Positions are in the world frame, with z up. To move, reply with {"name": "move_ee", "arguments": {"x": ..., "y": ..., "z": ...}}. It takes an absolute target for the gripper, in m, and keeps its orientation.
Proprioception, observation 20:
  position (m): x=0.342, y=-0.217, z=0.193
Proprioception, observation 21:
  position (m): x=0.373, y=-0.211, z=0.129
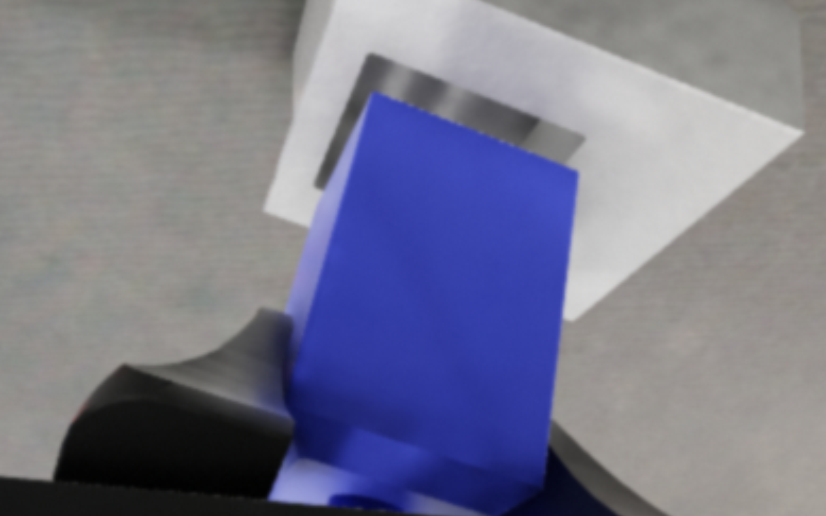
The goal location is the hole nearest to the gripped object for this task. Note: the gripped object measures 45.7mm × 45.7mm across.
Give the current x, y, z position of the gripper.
x=0.373, y=-0.211, z=0.129

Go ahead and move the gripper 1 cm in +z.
{"name": "move_ee", "arguments": {"x": 0.373, "y": -0.211, "z": 0.139}}

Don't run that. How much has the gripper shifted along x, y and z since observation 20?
x=0.031, y=0.006, z=-0.064
